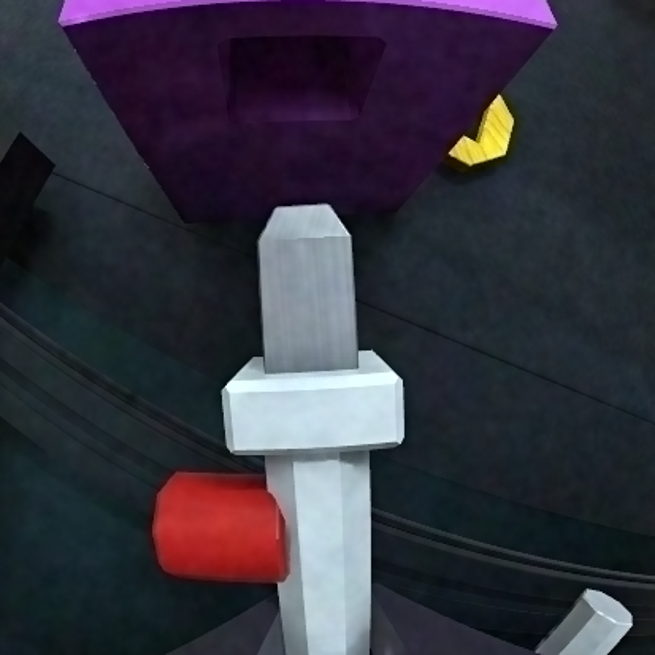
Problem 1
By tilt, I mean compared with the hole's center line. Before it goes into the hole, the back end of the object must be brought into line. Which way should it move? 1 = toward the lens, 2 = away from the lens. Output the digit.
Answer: 1
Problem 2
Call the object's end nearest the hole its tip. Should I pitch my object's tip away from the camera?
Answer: Yes.
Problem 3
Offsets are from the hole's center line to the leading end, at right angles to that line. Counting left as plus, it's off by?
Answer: 0.8 mm
